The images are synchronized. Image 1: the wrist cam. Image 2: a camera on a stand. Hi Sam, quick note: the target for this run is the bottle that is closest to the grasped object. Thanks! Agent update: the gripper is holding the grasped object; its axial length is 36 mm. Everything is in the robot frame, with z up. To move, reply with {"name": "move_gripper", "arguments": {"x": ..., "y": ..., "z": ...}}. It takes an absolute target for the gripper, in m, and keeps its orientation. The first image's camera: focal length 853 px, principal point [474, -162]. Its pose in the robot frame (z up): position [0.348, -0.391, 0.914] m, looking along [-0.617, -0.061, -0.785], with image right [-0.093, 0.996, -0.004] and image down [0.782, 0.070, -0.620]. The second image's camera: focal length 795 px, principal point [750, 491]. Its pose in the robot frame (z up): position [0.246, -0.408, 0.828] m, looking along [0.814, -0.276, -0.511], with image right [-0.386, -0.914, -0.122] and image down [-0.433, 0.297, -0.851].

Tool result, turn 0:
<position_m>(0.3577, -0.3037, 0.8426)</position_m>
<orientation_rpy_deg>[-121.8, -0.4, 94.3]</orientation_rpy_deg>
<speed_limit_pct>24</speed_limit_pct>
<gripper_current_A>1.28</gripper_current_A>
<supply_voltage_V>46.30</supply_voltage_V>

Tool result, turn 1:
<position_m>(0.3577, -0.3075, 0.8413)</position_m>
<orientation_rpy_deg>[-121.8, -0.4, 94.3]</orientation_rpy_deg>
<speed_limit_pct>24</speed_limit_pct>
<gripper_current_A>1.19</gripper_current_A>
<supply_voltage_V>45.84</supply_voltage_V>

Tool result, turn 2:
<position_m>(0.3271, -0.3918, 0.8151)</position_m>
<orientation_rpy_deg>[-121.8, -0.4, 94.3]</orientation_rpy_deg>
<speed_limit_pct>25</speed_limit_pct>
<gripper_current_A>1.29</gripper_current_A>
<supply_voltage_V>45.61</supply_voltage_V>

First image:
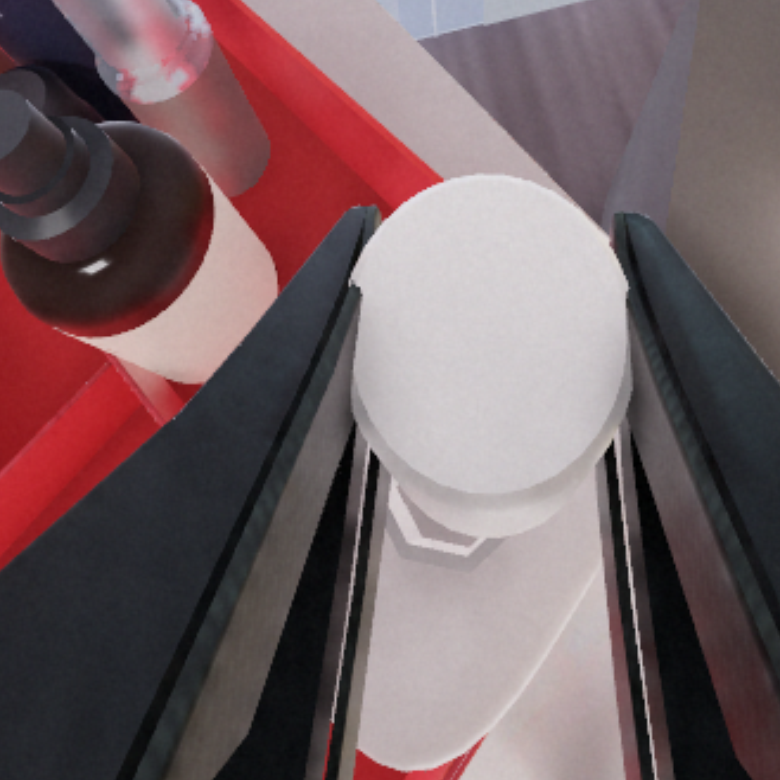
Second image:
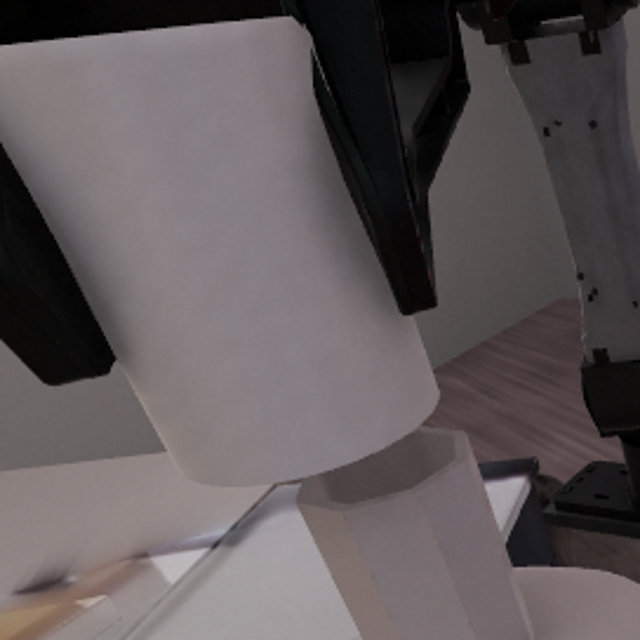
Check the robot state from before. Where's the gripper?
(0.3271, -0.3918, 0.8151)
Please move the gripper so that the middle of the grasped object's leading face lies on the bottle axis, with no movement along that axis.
{"name": "move_gripper", "arguments": {"x": 0.3334, "y": -0.3958, "z": 0.8151}}
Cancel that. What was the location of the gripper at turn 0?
(0.3577, -0.3037, 0.8426)
